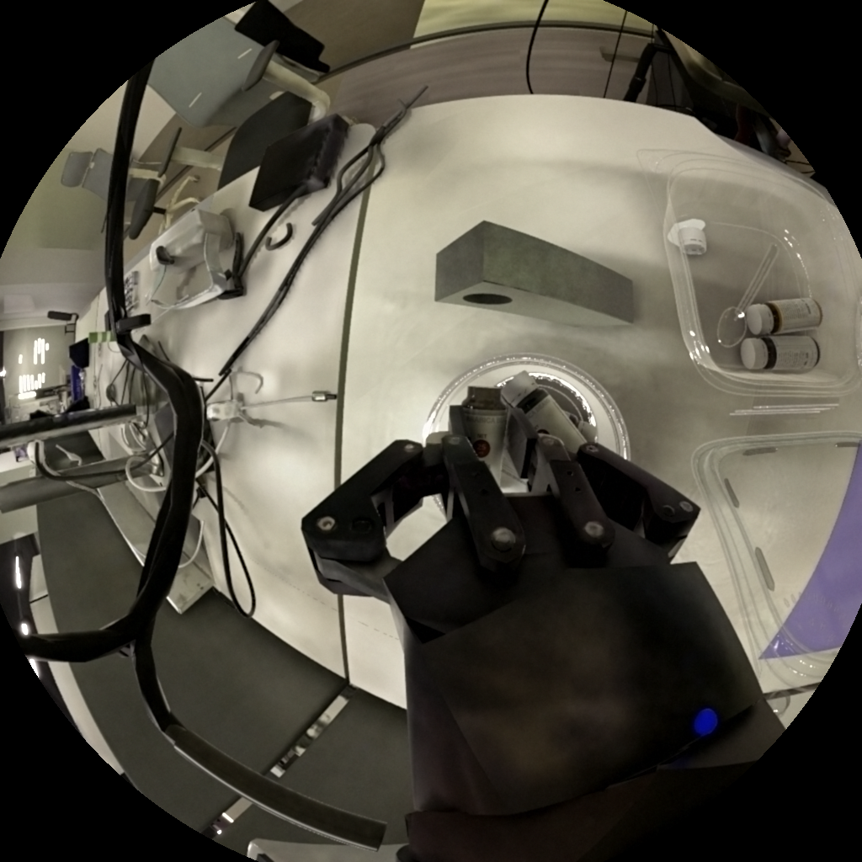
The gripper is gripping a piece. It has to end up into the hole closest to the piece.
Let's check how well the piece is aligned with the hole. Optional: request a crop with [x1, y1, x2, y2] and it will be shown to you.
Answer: [300, 220, 590, 510]
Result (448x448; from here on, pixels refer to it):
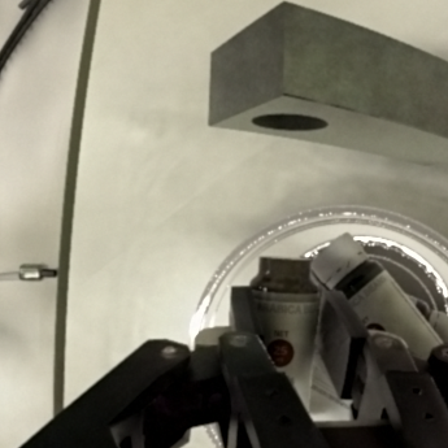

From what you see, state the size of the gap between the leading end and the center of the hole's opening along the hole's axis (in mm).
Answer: 44.8 mm

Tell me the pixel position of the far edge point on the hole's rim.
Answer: (289, 130)

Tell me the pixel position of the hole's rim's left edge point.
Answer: (251, 121)

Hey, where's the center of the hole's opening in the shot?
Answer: (289, 122)

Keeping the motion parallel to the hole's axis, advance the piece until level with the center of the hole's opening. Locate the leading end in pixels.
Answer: (290, 127)

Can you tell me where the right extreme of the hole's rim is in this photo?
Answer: (328, 125)

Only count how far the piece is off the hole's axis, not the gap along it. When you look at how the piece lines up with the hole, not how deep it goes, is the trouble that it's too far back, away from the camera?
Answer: Yes

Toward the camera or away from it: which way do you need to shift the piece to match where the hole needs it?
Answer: Toward

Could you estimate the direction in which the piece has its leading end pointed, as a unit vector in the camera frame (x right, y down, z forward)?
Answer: [0.04, -0.98, -0.19]

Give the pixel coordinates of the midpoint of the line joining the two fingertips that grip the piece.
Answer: (281, 313)

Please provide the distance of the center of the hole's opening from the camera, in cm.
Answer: 16.5 cm

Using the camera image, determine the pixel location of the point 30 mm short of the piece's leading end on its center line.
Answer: (280, 344)

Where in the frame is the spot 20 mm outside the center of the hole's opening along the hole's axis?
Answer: (287, 182)
